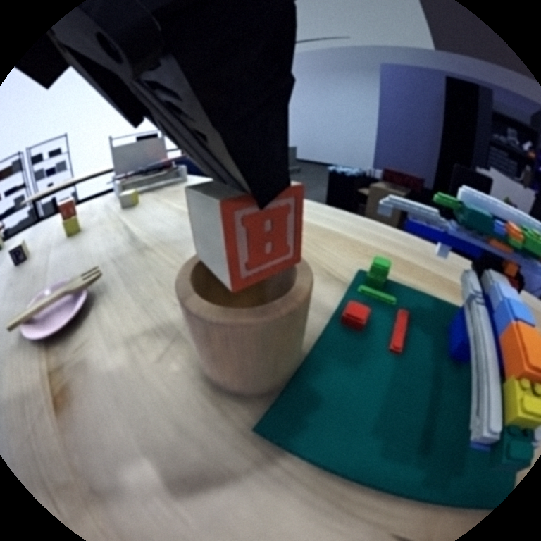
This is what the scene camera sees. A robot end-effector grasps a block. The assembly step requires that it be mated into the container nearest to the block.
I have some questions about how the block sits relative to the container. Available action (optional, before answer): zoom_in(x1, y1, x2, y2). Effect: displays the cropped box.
zoom_in(150, 170, 360, 380)
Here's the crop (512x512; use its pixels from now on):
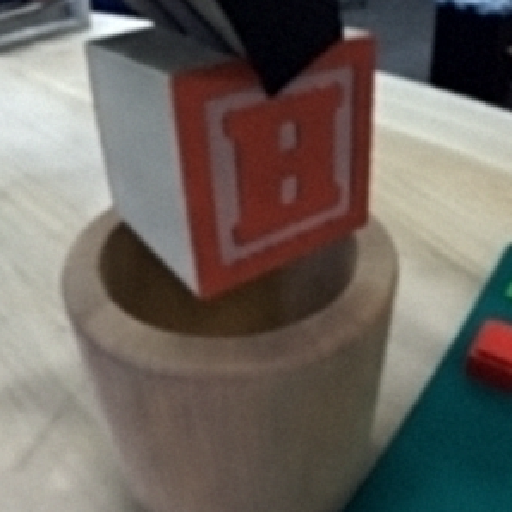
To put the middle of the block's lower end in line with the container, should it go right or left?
Left
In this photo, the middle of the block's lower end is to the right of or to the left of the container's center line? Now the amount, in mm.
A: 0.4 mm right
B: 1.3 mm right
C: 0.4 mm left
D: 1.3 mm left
B
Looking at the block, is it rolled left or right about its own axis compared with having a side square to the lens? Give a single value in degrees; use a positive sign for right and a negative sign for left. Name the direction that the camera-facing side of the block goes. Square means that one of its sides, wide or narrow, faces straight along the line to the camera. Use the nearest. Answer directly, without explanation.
+29.9
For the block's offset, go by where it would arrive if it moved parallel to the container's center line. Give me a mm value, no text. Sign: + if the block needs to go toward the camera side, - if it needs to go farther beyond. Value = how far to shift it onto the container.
-4.0
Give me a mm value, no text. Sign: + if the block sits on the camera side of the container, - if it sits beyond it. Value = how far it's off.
4.0
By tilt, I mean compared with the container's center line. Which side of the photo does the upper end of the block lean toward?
The left.
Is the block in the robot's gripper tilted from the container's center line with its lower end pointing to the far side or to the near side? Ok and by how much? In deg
0.6 degrees to the near side
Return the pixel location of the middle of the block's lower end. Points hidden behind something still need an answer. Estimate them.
(234, 216)
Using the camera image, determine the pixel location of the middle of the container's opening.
(227, 245)
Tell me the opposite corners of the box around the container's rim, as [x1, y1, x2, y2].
[99, 184, 358, 336]
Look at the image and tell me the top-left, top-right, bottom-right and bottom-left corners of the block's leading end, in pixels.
(113, 210), (255, 160), (368, 224), (202, 302)
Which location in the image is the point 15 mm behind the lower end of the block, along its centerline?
(226, 127)
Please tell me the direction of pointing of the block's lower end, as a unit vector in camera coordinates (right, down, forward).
[0.02, 0.83, 0.56]
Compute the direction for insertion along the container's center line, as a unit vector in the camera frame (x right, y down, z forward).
[-0.01, 0.83, 0.56]
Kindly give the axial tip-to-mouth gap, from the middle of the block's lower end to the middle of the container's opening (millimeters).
8.0
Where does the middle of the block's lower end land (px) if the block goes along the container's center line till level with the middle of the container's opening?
(236, 258)
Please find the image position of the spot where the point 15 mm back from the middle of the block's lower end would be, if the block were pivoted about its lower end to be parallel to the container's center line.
(229, 127)
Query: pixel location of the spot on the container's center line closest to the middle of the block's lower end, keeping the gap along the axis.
(225, 204)
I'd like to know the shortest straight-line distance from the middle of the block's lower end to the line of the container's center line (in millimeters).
4.2
